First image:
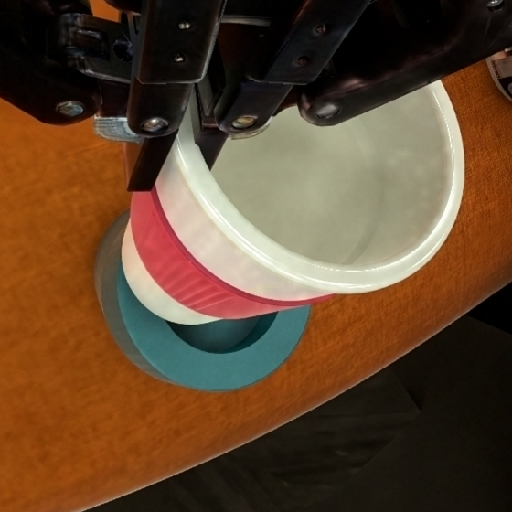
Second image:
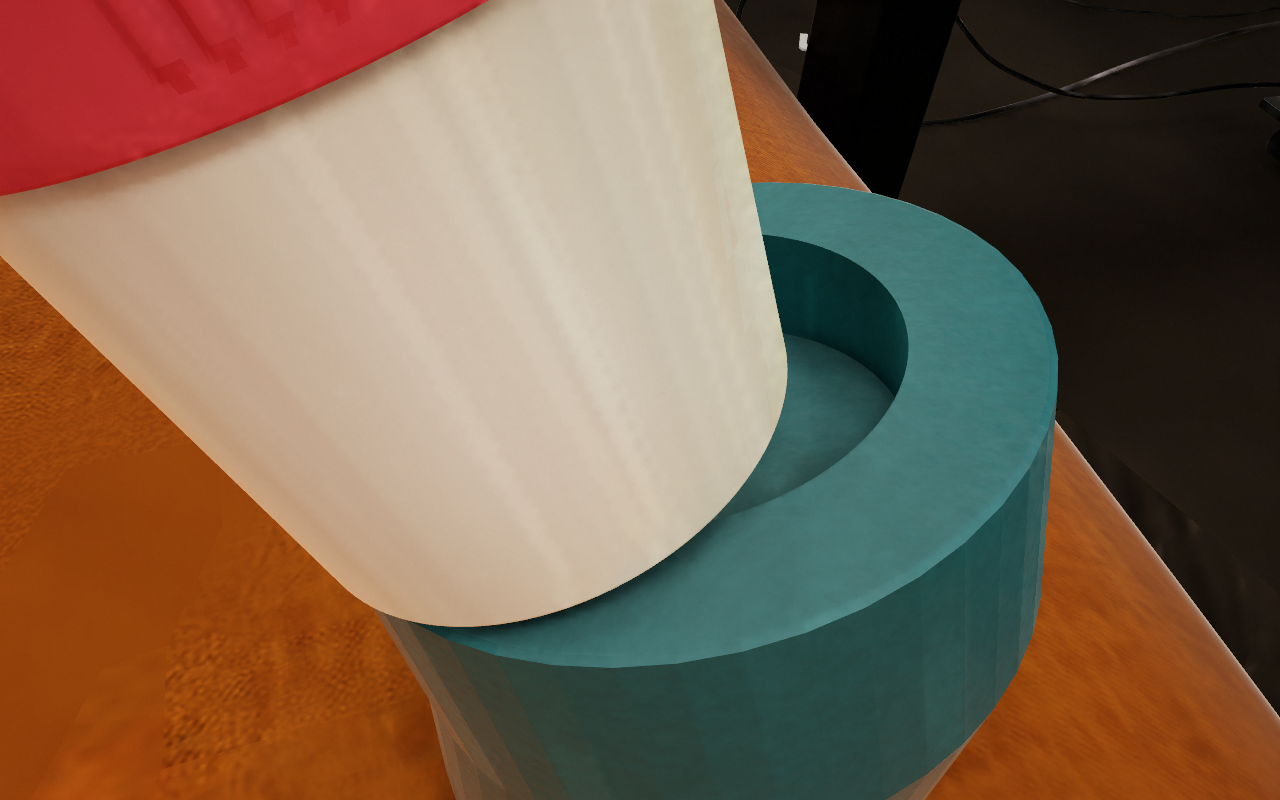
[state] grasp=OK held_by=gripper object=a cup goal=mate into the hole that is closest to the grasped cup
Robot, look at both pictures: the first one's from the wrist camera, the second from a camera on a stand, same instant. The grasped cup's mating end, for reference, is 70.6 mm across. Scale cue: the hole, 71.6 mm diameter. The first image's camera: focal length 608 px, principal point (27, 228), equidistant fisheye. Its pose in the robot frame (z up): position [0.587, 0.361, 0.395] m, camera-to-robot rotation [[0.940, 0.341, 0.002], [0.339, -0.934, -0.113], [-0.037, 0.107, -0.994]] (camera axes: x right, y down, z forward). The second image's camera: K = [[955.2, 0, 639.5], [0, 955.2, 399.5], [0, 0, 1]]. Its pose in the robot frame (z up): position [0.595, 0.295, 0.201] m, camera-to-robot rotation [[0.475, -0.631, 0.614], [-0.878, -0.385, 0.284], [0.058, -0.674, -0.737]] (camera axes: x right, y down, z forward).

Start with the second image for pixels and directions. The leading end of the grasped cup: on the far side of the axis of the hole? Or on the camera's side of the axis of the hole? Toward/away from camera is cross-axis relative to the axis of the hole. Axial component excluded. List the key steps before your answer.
The second image: leading end at (543, 413), hole at (666, 356)
The first image: leading end at (189, 256), hole at (221, 283)
Let g be the gap along the axis, d the offset away from the second image's camera, and s the offset to the right in the second image
s ≈ -19.5 mm
In the second image it looks -3.6 mm out along the axis: 0.81 g + 0.59 d + 0.05 s = -3.6
In the first image it looks -12.7 mm out along the axis: 0.38 g + 0.91 d + 0.14 s = -12.7
Solving: g = 6.8 mm, d = -13.8 mm
So: Camera's side

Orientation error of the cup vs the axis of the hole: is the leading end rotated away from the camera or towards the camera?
Away
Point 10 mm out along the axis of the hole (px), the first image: (229, 281)
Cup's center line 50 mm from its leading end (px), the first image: (217, 228)
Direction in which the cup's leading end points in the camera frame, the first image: [0.01, 0.27, 0.96]
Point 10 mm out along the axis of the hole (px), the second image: (653, 303)
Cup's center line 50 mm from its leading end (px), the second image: (361, 82)
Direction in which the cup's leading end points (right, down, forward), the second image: [0.31, 0.69, 0.65]
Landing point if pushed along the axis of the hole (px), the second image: (555, 448)
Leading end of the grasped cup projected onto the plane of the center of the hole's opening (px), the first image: (184, 257)
